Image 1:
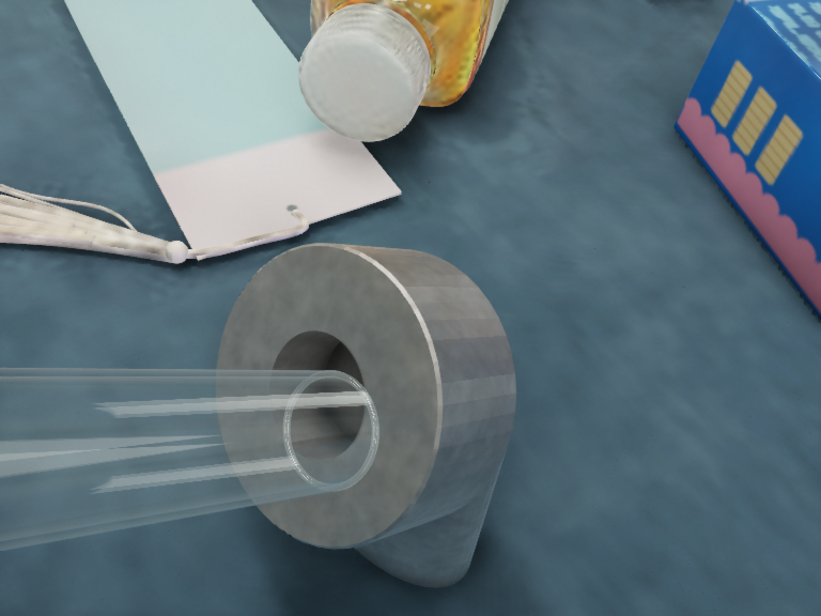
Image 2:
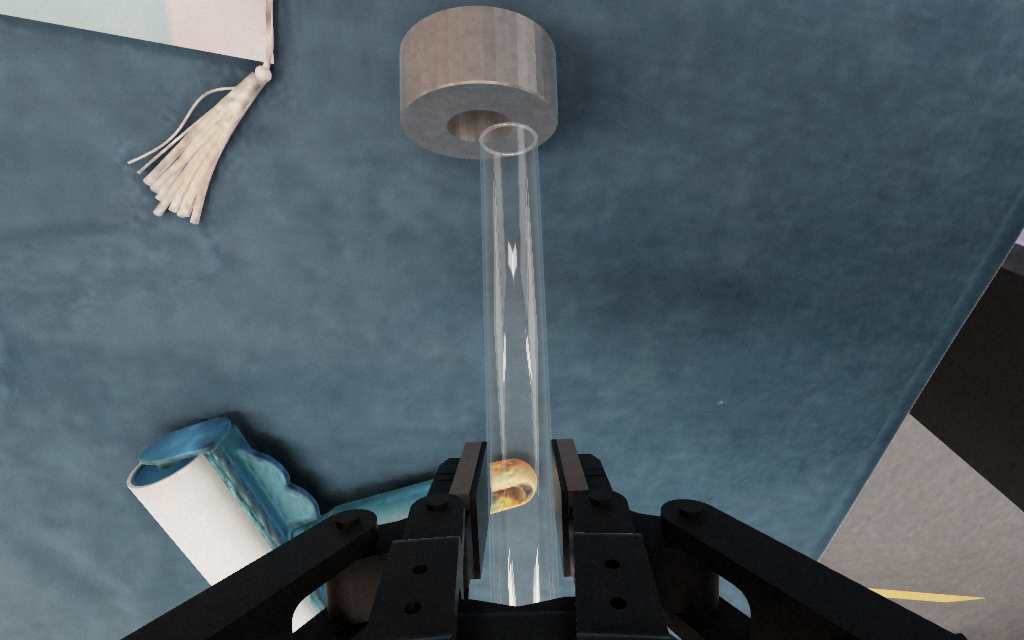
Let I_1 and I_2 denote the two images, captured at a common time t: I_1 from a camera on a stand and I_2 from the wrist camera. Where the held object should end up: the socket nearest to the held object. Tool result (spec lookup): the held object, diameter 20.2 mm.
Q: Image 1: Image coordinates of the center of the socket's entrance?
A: (315, 395)

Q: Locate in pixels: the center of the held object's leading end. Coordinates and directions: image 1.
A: (331, 430)

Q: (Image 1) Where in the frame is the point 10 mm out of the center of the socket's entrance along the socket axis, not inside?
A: (274, 400)

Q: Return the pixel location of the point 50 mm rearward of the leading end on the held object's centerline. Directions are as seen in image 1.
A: (72, 451)

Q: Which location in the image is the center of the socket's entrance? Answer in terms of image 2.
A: (480, 127)

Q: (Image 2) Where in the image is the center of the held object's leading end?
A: (508, 138)

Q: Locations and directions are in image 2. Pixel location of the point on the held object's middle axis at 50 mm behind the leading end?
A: (513, 277)

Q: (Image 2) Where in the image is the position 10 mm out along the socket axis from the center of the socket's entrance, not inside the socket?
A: (480, 154)

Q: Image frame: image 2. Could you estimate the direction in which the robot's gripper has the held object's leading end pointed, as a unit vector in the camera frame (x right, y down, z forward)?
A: [-0.03, -0.98, 0.19]

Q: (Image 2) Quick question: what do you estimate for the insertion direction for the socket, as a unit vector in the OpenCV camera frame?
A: [-0.03, -0.99, 0.10]

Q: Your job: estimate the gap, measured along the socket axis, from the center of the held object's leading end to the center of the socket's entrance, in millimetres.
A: 5.2 mm

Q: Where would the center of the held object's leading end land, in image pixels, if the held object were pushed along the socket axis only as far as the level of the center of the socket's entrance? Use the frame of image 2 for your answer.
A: (508, 124)

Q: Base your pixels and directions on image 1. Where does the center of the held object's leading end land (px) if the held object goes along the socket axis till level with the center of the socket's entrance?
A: (352, 426)

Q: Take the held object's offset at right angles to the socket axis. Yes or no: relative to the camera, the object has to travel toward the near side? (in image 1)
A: No

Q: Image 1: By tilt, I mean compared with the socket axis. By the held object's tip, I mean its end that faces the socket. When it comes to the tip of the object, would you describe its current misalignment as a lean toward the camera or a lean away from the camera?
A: Away

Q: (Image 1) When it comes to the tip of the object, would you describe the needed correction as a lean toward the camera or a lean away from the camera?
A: Toward

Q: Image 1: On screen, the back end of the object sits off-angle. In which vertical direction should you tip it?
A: Down

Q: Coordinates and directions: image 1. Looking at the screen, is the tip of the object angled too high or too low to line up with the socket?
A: Too low
